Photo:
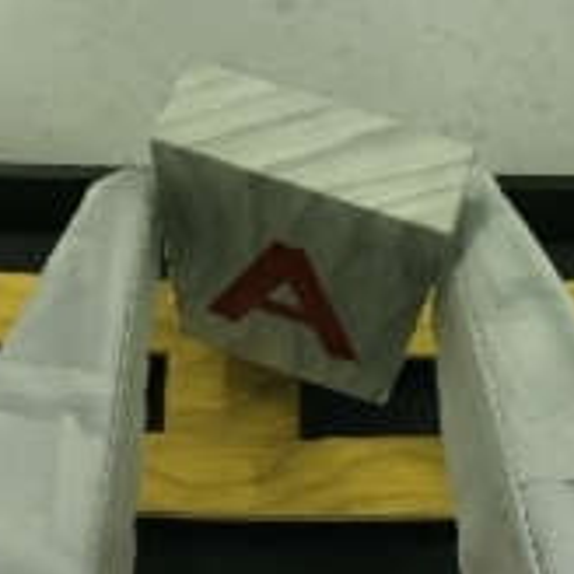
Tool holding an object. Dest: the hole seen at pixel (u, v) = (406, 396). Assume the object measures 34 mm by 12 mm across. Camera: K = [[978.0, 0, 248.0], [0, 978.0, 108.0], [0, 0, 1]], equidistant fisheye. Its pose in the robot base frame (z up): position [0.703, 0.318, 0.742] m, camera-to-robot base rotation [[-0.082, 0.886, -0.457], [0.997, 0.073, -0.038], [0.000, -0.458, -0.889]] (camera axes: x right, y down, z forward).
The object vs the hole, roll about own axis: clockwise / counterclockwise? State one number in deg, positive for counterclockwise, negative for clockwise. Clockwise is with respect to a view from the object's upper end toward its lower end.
-20
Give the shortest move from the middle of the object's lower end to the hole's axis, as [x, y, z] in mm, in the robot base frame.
[5.7, 20.1, 0.0]
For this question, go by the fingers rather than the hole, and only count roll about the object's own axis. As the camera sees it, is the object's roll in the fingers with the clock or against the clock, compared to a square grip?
with the clock
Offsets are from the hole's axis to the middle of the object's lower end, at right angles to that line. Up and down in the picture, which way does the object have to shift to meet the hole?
Down
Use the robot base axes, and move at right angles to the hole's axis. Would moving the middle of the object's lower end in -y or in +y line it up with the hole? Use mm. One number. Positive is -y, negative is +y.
-20
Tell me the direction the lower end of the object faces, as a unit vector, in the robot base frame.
[0.14, 0.01, -0.99]
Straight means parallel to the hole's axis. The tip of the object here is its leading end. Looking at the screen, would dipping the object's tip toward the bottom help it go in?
No
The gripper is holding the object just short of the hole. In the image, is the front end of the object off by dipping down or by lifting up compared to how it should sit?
down
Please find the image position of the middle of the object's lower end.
x=292, y=338
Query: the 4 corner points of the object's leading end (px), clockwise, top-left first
x=205, y=271, x=406, y=339, x=383, y=408, x=176, y=335
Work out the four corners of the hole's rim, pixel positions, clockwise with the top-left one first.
x=298, y=354, x=509, y=353, x=513, y=435, x=297, y=438
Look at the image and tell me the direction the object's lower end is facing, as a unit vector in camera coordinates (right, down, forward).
[0.00, 0.58, 0.81]
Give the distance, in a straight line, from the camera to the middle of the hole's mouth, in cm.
16.6 cm
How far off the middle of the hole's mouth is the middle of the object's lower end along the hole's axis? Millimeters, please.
Unclear from nearly end-on: roughly 0 to 15 mm. A look from the side would help.
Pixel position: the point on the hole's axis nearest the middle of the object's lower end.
x=418, y=381
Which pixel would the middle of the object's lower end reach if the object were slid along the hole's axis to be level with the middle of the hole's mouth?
x=288, y=356
